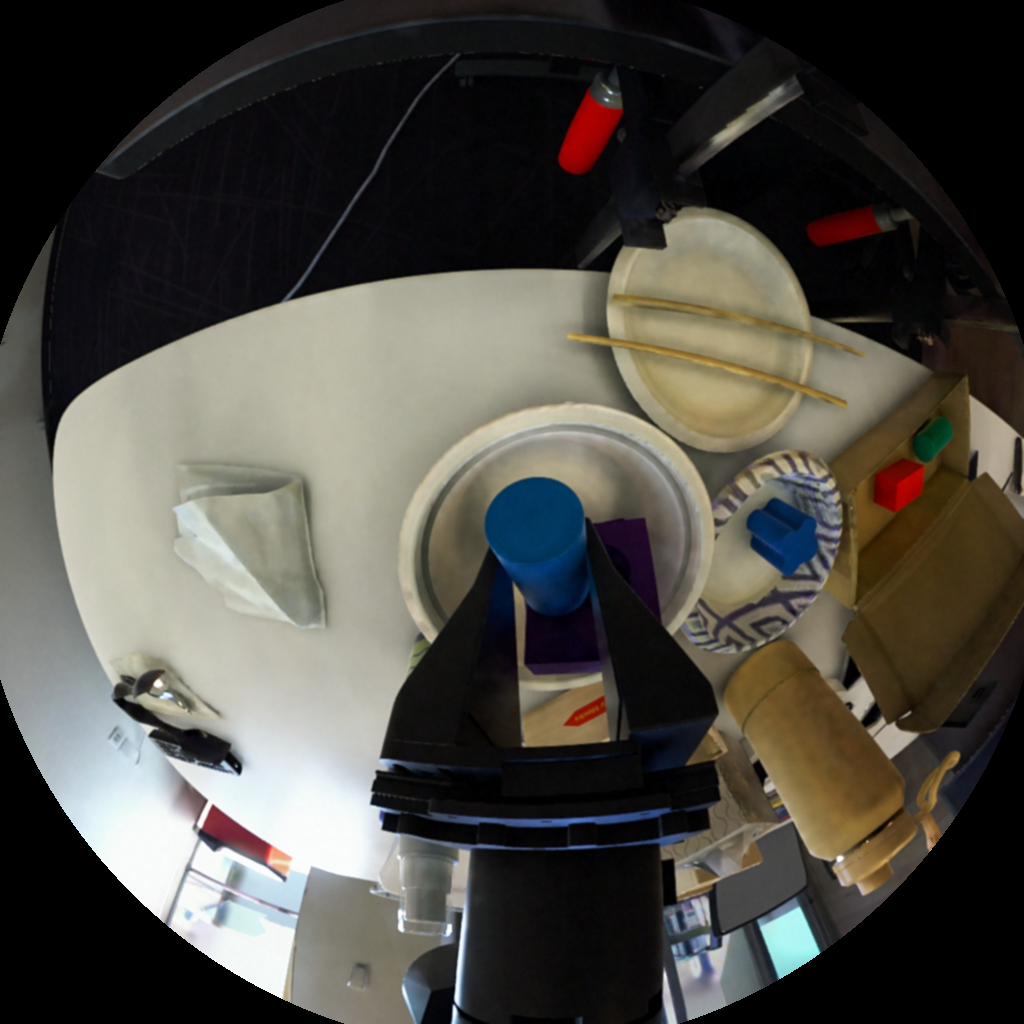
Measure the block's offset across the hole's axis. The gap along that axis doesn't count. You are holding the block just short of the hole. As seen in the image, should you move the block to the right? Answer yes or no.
Yes
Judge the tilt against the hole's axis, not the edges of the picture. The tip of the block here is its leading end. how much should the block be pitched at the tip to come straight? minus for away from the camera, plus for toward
+7°
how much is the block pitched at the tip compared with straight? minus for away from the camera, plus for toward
-7°
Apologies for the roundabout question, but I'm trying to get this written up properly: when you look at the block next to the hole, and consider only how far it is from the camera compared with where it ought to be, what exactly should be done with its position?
Move it farther from the camera
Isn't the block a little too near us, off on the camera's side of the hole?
Yes
